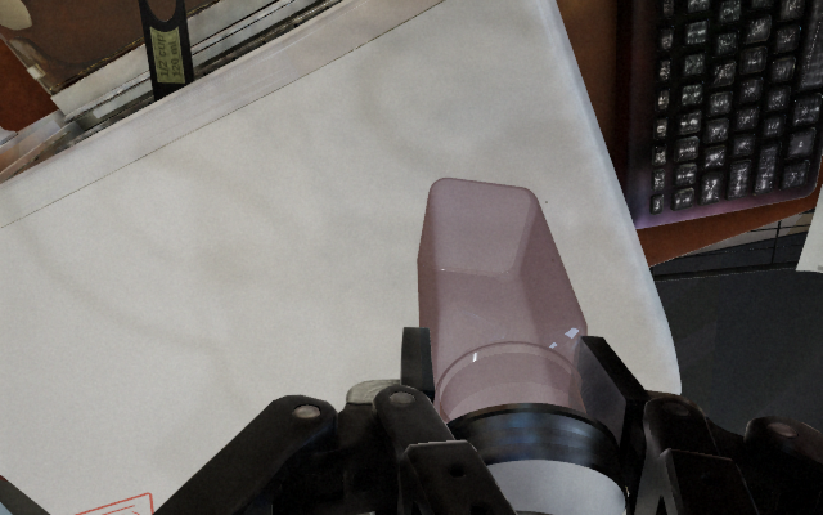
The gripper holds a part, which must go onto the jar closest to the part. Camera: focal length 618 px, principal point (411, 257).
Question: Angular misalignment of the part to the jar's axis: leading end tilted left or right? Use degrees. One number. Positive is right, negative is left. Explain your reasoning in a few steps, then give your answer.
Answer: Leading end at (518, 459)
10 mm back along its center line: (523, 501)
If it were straight, that would be at (524, 497)
The difference has a component of 1.6 px left
At about 4.72 px/mm, that's 1.6 / 4.72 = 0.3 mm
Its back end leans asin(0.3 / 10) = 2° that way, so its leading end points right
=> +2
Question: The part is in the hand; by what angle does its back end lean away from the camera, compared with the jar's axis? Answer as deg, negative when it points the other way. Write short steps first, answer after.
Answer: If it were straight, the part would be seen about 51° from end-on
It's seen about 60° from end-on
Its back end leans 60 - 51 = 9° farther from the camera, so its leading end points closer to the camera
=> +9
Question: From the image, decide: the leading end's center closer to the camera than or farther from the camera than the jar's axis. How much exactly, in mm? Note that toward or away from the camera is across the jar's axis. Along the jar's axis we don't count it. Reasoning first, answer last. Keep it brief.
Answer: Leading end at (518, 459), jar at (516, 437)
Gap along the axis ≈ 13.2 mm
Pushed straight on, it lands at (512, 415)
Its miss has a component of 22.0 px closer to the camera
Scale that way ≈ 2.83 px/mm
Offset = 22.0 / 2.83 = 7.8 mm
=> 7.8 mm closer
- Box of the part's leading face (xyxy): [422, 402, 617, 505]
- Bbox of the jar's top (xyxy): [442, 383, 590, 485]
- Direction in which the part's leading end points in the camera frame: [0.03, -0.67, 0.74]
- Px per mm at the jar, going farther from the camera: 2.8
